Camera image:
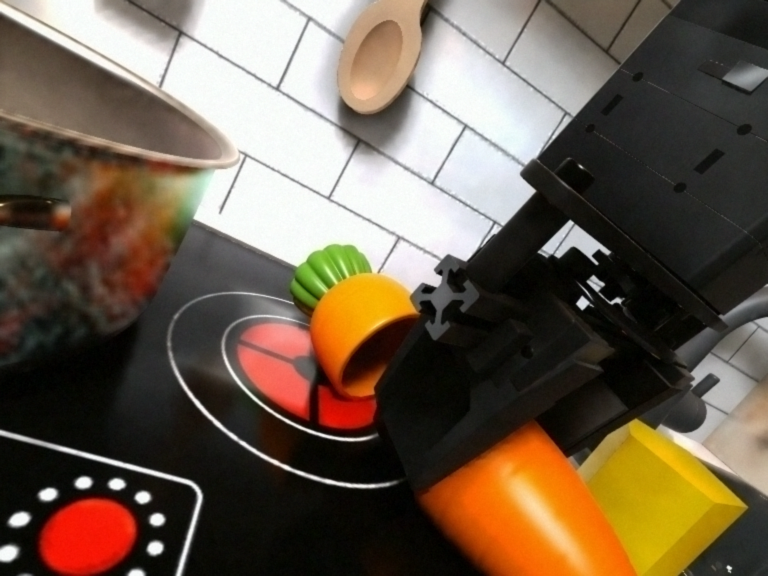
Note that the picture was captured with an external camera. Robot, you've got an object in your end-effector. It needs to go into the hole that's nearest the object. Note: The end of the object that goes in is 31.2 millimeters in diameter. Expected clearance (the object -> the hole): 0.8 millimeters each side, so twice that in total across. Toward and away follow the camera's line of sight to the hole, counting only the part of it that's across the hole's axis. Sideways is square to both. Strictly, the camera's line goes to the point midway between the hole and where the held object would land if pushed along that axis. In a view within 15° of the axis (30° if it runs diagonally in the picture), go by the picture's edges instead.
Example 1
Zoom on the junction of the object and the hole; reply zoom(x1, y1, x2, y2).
zoom(230, 146, 660, 576)
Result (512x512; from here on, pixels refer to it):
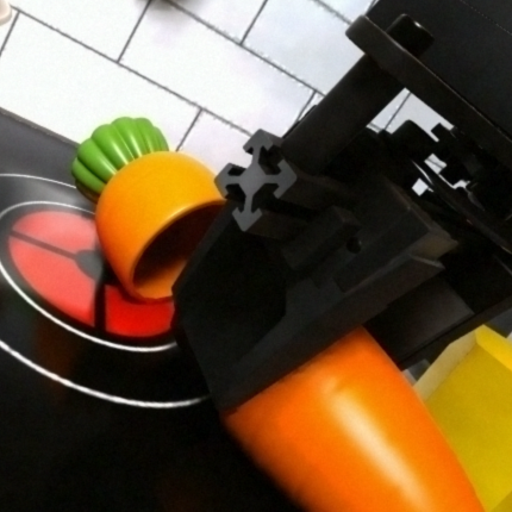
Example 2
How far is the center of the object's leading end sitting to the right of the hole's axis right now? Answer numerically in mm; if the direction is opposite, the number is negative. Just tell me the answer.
0.2
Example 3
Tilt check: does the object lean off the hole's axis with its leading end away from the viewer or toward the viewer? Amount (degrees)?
away, 10°
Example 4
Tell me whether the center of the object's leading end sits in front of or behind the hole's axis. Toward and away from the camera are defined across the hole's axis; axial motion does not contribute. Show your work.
Leading end at [225, 298], hole at [190, 252]
Gap along the axis ≈ 13.9 mm
Pushed straight in, it lands at [195, 258]
Its miss has a component of 7.8 px away from the viewer
Scale that way ≈ 1.8 px/mm
Offset = 7.8 / 1.8 = 4.3 mm
So: behind
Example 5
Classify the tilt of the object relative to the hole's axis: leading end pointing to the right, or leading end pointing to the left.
left
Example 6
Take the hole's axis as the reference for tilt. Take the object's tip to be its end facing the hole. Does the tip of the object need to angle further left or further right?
Further right
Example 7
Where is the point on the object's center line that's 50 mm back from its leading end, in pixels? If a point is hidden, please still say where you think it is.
[387, 482]
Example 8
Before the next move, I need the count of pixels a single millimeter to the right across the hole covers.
3.9
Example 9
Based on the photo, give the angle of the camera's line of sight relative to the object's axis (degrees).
58°
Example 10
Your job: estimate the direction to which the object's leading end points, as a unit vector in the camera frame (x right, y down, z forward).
[-0.52, -0.47, 0.71]
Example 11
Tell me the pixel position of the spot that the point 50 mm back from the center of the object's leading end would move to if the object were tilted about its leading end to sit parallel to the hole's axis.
[375, 499]
